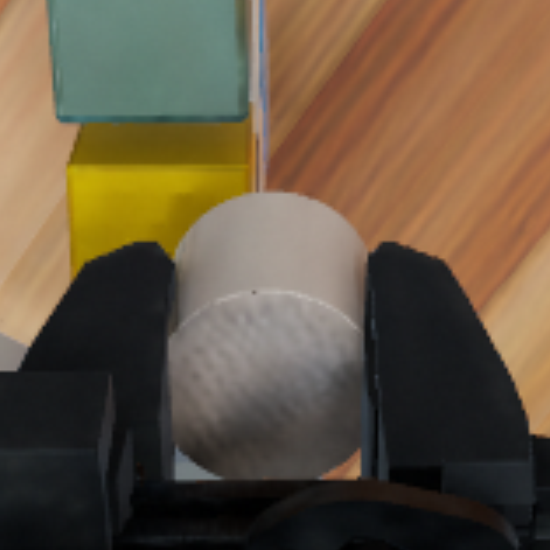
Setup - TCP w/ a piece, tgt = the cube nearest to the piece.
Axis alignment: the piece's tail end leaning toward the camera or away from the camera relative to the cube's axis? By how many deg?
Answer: 0°
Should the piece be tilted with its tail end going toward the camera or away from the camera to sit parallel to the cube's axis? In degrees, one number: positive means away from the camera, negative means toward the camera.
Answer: 0
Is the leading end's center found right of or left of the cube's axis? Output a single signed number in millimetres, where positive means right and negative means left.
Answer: 16.9
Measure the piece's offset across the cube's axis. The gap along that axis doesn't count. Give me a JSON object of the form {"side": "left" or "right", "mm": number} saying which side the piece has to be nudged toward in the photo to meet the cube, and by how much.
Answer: {"side": "left", "mm": 16.9}
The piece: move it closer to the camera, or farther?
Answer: Farther
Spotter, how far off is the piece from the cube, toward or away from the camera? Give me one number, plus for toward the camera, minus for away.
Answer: +7.8 mm
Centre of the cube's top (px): (159, 250)
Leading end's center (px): (272, 282)
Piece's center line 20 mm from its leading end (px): (270, 352)
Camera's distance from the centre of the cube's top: 25.2 cm
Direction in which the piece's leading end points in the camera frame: [-0.06, -0.43, 0.90]
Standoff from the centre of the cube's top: 22.2 mm
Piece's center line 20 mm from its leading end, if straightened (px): (270, 352)
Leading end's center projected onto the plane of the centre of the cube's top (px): (275, 217)
